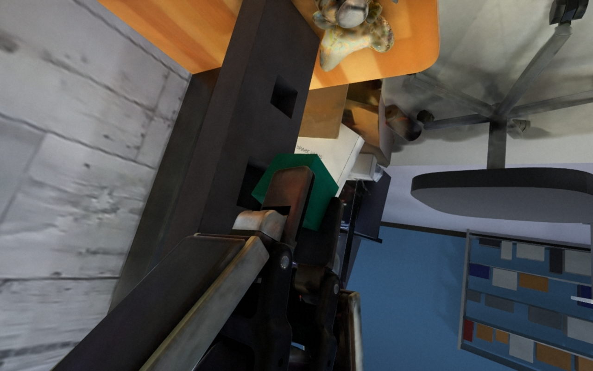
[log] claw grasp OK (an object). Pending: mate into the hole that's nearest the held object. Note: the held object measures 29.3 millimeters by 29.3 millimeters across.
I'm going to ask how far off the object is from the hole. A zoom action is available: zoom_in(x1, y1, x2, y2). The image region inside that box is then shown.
zoom_in(190, 120, 330, 260)
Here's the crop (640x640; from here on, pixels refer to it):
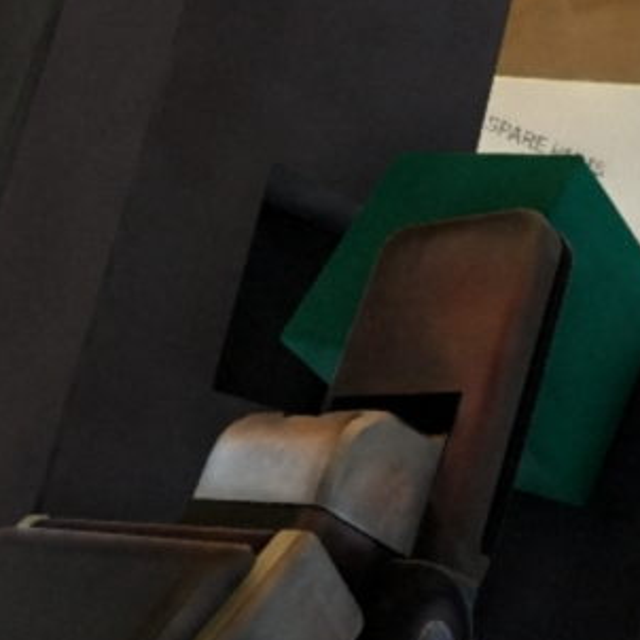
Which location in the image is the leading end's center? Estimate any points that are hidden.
(404, 310)
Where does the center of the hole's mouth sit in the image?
(329, 307)
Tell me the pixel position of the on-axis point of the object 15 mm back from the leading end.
(490, 322)
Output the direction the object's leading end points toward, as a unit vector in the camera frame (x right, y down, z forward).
[-0.74, -0.10, 0.66]
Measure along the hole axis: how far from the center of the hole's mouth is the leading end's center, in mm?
14.8 mm
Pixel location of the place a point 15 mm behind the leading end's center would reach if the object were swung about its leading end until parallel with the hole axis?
(492, 314)
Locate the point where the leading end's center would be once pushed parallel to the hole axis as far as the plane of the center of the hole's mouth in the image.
(328, 306)
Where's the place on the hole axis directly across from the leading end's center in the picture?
(405, 311)
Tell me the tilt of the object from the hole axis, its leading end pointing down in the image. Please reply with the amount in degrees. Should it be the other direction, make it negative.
-4
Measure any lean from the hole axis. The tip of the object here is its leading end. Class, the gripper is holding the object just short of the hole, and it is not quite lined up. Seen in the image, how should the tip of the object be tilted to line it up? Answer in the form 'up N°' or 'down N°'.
down 4°
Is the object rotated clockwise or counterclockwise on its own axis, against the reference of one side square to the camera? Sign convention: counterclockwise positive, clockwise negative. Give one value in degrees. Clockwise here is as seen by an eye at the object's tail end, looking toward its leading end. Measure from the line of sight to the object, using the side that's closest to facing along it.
-30
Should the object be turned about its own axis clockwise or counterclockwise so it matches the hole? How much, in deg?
19° counterclockwise
